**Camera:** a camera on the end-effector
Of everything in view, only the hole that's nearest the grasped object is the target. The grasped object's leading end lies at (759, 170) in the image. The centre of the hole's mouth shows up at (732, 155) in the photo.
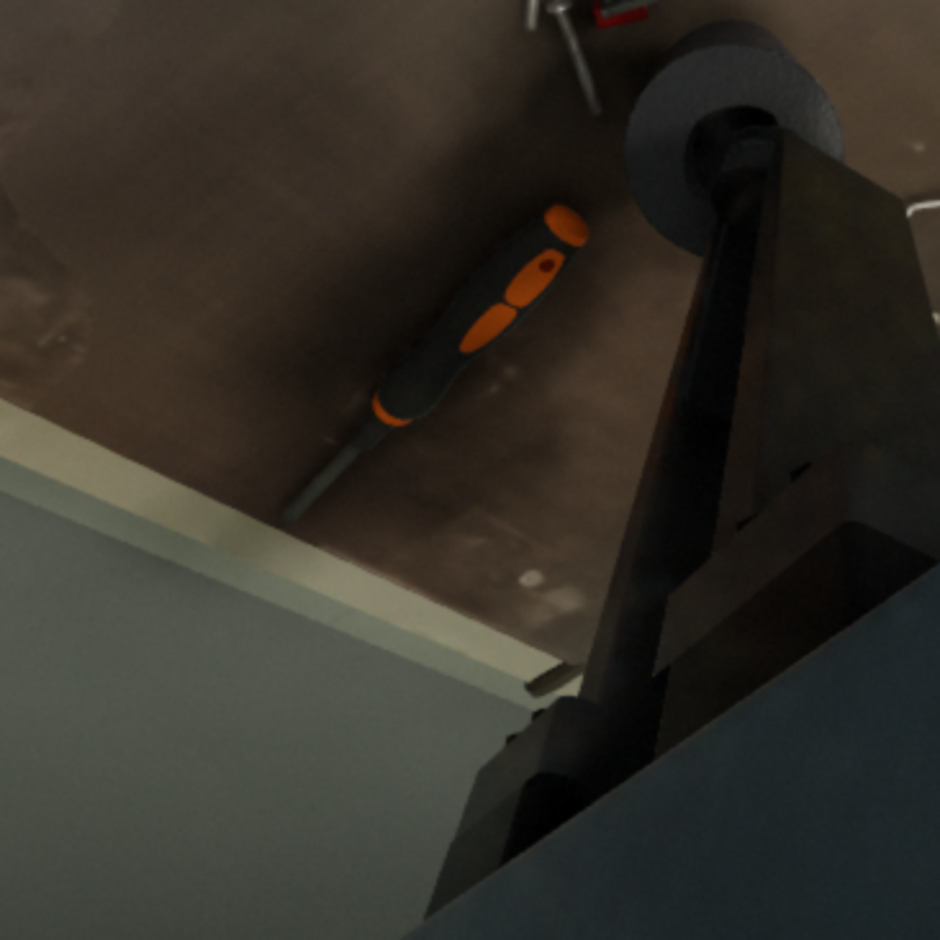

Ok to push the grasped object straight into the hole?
No. Tilt the grasped object's tail end 5° to the right and 16° toward the top of the picture, pivoting on its leading end. Shift the grasped object 7 mm to the left and 2 mm toward the top of the picture. Then push it straight in.
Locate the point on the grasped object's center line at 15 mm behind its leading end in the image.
(747, 202)
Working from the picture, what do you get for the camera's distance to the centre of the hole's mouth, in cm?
15.6 cm
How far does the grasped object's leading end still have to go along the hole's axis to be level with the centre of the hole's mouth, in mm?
Can't tell exactly when looking along the axis: about 3 to 20 mm. A look from the side would help.
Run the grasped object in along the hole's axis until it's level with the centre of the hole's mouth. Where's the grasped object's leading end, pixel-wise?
(761, 165)
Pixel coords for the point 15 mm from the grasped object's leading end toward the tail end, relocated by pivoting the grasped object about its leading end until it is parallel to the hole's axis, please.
(753, 182)
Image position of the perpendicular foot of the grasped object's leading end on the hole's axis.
(727, 160)
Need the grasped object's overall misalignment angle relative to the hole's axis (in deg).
17
